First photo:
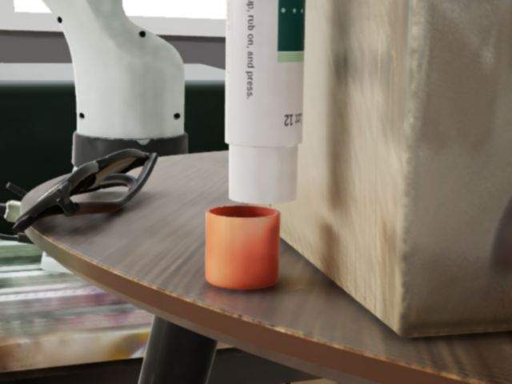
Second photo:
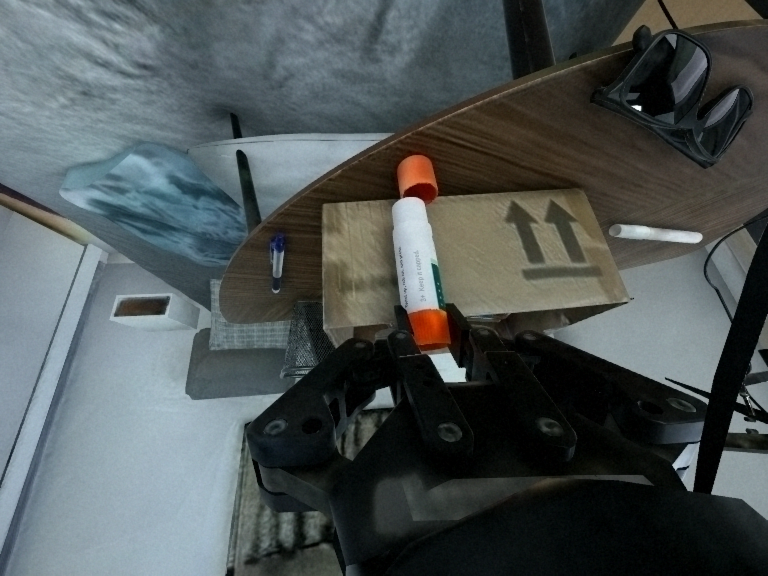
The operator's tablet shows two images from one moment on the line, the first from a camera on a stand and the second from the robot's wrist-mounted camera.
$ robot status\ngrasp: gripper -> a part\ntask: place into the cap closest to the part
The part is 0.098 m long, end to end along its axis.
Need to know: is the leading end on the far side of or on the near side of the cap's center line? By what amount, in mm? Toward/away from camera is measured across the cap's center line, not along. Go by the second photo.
3.0 mm to the far side
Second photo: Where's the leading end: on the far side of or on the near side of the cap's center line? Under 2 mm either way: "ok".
far side
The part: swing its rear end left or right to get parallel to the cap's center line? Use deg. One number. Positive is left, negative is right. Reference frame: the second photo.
-1
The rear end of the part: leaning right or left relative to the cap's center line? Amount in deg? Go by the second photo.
1° left
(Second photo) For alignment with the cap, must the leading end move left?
no
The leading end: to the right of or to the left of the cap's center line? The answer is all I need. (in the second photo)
left
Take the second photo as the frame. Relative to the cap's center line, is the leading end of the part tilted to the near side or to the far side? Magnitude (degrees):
1° to the far side
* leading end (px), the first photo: [262, 197]
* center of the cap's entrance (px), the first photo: [243, 211]
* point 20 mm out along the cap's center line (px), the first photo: [244, 155]
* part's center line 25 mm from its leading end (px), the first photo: [263, 125]
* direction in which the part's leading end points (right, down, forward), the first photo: [-0.01, 0.98, 0.17]
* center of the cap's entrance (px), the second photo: [419, 195]
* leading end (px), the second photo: [408, 208]
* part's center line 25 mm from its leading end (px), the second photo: [412, 238]
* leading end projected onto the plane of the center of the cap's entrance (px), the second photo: [407, 201]
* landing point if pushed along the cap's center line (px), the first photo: [262, 215]
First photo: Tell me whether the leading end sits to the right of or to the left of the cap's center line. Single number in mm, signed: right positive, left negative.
6.8
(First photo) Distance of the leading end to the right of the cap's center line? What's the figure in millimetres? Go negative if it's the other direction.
6.8
